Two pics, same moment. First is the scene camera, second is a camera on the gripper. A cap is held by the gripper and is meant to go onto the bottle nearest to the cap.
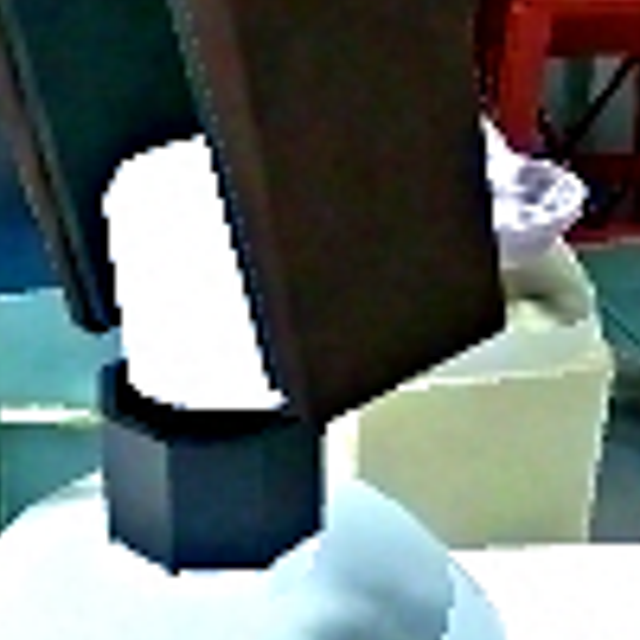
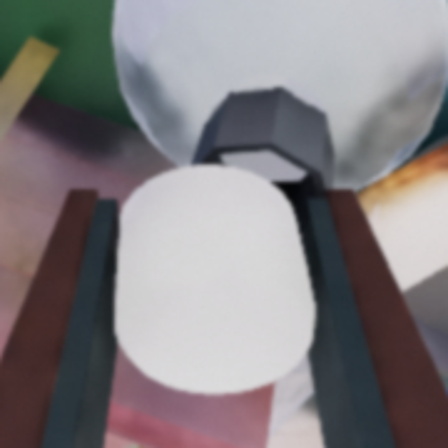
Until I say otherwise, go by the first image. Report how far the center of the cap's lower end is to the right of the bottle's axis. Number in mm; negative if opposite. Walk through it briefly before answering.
Leading end at (277, 353), bottle at (211, 385)
Gap along the axis ≈ 5.7 mm
Pushed straight on, it lands at (277, 405)
Its miss has a component of 66.2 px to the right
Scale that way ≈ 10.32 px/mm
Offset = 66.2 / 10.32 = 6.4 mm
Final answer: 6.4

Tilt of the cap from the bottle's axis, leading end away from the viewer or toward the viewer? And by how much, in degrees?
10° toward

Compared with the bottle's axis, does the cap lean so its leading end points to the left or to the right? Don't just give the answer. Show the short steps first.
Leading end at (277, 353)
10 mm back along its center line: (264, 250)
If it were straight, that would be at (277, 255)
The difference has a component of 13.3 px to the left
At about 11.06 px/mm, that's 13.3 / 11.06 = 1.2 mm
Its rear end leans asin(1.2 / 10) = 7° that way, so its leading end points to the right
Final answer: Right

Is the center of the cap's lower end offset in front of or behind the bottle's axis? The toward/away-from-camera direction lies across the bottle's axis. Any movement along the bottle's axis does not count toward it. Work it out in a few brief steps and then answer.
The first image: leading end at (277, 353), bottle at (211, 385)
The second image: leading end at (207, 231), bottle at (256, 198)
Let g be the gap along the axis, d the offset away from the first image's camera, and s the offset to the right in the first image
s ≈ 6.4 mm
In the first image it looks 2.9 mm out along the axis: 0.87 g + 0.49 d - 0.01 s = 2.9
In the second image it looks -6.6 mm across the axis (right is positive): 0.88 d - 0.48 s = -6.6
Solving: g = 5.7 mm, d = -4.0 mm
Final answer: In front

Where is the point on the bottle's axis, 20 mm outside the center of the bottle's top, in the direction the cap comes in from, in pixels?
(206, 195)

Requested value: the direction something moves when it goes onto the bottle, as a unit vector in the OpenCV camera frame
[0.05, 0.85, 0.53]

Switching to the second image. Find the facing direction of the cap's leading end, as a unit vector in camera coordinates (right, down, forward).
[-0.01, -0.56, 0.83]

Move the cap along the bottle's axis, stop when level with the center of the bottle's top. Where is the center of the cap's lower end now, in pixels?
(213, 206)
